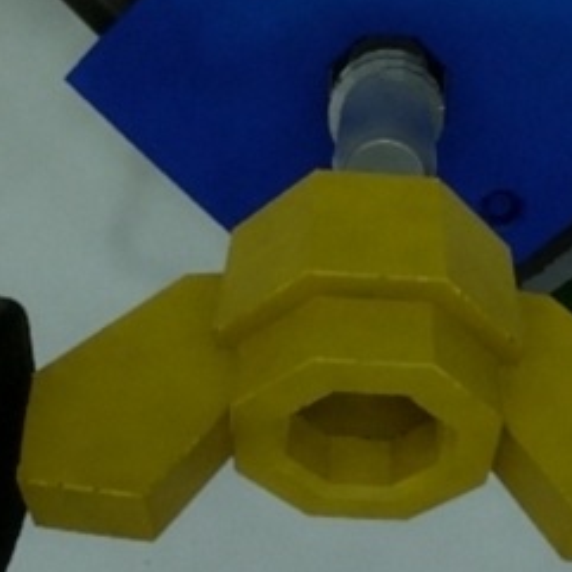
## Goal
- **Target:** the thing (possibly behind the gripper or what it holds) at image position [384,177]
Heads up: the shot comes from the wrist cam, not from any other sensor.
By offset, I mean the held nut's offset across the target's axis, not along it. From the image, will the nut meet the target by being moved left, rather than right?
No
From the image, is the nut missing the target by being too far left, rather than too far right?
Yes
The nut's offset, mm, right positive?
-1.8 mm
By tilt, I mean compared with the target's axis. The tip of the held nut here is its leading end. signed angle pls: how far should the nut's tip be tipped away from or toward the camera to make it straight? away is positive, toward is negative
+10°
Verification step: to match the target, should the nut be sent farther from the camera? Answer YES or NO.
NO
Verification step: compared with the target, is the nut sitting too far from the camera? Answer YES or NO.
YES
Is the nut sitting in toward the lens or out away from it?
out
